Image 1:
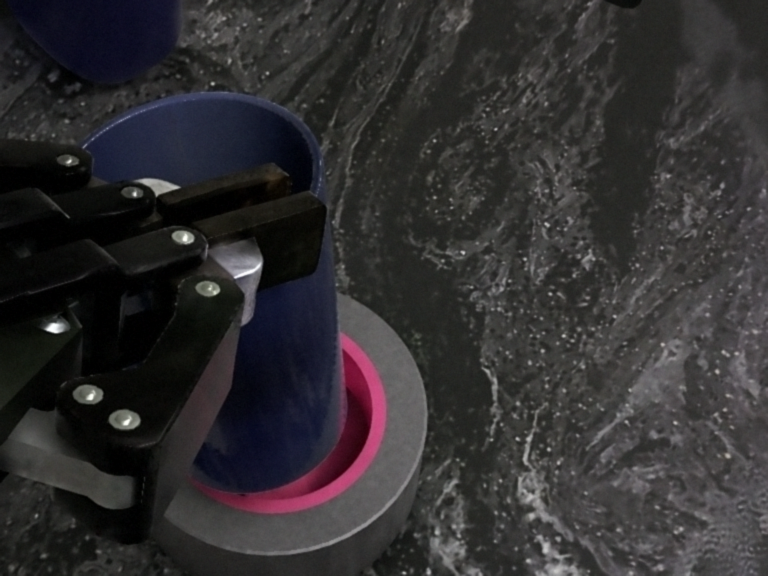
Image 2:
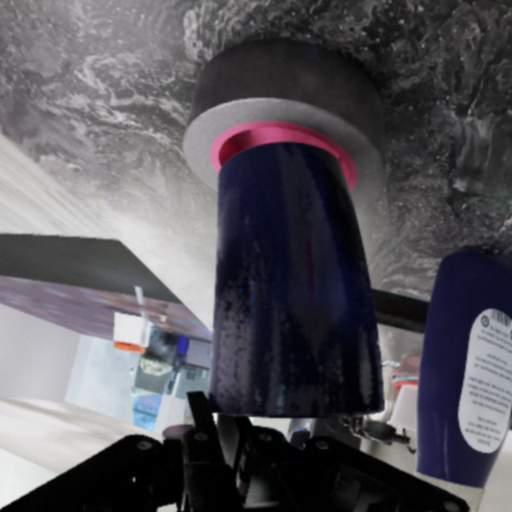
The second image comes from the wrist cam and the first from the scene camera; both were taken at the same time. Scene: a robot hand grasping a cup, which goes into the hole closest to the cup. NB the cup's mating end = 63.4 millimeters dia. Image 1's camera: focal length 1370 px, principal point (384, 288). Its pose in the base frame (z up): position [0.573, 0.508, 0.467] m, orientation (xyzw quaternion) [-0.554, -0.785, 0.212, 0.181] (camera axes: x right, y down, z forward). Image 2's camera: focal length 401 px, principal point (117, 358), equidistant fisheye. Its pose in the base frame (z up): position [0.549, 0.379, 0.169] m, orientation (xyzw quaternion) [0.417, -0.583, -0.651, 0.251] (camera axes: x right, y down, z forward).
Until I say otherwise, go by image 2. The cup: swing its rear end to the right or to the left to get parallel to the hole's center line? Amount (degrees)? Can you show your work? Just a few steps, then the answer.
Leading end at (280, 174)
50 mm back along its center line: (292, 276)
If it were straight, that would be at (265, 271)
The difference has a component of 27.2 px to the right
At about 2.29 px/mm, that's 27.2 / 2.29 = 11.9 mm
Its rear end leans asin(11.9 / 50) = 14° that way, so its leading end points to the left
=> Left, 14°
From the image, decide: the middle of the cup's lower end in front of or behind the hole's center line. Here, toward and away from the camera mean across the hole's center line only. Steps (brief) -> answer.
Image 2: leading end at (280, 174), hole at (283, 168)
Image 1: leading end at (257, 419), hole at (274, 409)
Let g be the gap along the axis, d the offset away from image 2's camera, and s the offset to the right in image 2
s ≈ -0.8 mm
In image 2 it looks 2.6 mm out along the axis: 0.84 g + 0.55 d = 2.6
In image 1 it looks -5.7 mm across the axis (right is positive): 0.62 d - 0.79 s = -5.7
Solving: g = 9.8 mm, d = -10.2 mm
=> In front
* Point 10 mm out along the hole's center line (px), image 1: (274, 395)
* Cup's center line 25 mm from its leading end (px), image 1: (242, 371)
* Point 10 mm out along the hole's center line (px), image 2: (280, 185)
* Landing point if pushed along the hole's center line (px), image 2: (282, 157)
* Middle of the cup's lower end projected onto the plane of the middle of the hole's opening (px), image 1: (258, 433)
